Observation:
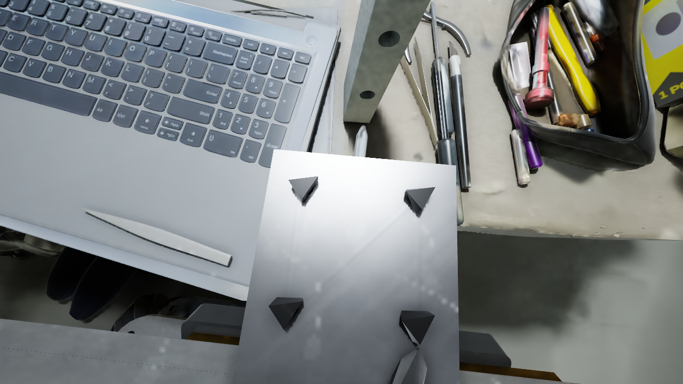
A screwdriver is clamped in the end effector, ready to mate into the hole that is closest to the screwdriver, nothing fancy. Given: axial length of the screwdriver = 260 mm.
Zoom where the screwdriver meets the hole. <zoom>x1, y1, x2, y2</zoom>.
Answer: <zoom>310, 80, 410, 180</zoom>
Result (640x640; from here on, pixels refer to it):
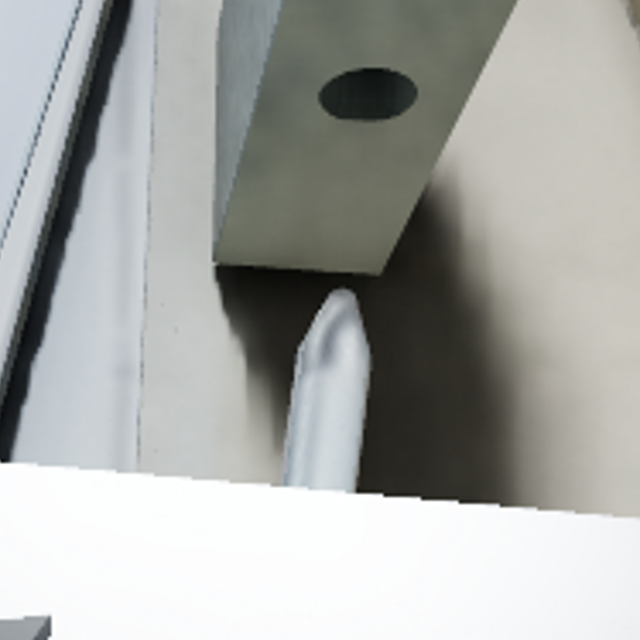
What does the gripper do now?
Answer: Tilt the screwdriver's back end 5.5° right and 14.6° to the far side, pivoting on its leading end. Move the screwdriver 2.6 mm right. Then push it straight in.
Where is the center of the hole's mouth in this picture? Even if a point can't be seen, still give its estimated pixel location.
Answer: (368, 96)
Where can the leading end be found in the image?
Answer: (343, 290)
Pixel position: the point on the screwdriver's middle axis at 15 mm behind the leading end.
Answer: (328, 404)
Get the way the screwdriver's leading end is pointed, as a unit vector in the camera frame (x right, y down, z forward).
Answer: [0.14, -0.90, 0.40]
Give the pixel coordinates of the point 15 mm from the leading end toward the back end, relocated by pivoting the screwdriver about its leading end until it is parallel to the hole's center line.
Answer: (342, 422)
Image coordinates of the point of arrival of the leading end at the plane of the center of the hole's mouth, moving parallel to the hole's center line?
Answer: (344, 95)
